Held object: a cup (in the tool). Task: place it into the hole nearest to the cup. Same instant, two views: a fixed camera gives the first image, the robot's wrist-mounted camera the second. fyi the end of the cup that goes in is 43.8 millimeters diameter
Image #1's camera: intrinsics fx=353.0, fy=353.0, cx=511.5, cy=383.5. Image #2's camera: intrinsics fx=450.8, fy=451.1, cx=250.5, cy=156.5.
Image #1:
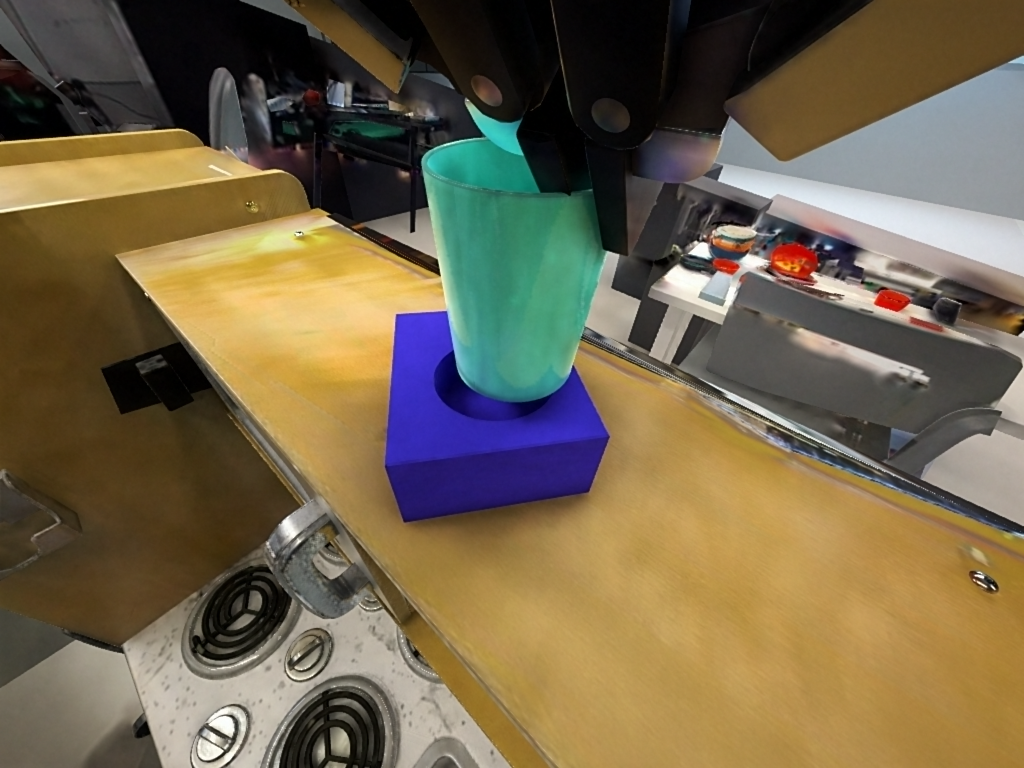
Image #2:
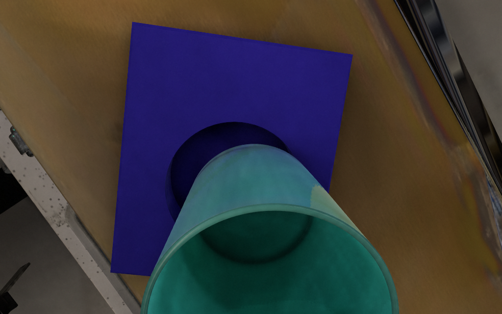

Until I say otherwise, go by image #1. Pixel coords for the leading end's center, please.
(513, 362)
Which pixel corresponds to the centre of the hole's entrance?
(495, 375)
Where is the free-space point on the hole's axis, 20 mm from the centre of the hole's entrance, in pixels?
(496, 332)
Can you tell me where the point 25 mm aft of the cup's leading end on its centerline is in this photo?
(516, 303)
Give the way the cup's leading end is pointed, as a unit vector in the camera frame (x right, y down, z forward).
[-0.03, 0.71, 0.71]
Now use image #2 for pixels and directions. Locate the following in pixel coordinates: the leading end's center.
(253, 205)
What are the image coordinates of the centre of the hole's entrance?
(234, 189)
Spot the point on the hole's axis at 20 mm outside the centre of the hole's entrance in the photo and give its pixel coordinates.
(236, 206)
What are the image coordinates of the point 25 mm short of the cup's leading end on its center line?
(257, 235)
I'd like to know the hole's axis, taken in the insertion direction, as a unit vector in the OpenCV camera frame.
[-0.07, -0.19, 0.98]
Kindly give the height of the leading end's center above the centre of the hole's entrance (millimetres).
8
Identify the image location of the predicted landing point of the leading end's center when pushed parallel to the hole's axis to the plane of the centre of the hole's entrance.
(251, 198)
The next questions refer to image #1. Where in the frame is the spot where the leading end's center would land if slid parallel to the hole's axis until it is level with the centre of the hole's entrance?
(512, 378)
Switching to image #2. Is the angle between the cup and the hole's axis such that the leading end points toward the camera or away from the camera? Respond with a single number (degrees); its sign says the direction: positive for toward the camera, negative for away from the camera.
1.3
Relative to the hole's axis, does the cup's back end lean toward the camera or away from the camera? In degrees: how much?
1.3° away
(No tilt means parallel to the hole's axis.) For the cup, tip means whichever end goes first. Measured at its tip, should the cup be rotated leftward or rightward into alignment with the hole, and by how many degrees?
Leftward, 1.9°
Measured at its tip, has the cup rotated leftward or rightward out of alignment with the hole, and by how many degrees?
Rightward, 1.9°
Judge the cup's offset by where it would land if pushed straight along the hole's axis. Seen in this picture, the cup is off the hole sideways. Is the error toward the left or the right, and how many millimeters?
Toward the right, 5 mm
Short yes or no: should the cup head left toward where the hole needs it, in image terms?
Yes
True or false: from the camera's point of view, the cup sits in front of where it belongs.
False
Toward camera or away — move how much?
4 mm toward the camera.
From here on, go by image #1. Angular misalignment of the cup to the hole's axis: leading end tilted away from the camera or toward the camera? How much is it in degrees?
2.1° away
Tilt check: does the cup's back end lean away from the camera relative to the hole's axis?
No
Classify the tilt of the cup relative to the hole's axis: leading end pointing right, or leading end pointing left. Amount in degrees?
1.0° right
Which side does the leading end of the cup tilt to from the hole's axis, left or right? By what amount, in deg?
1.0° right
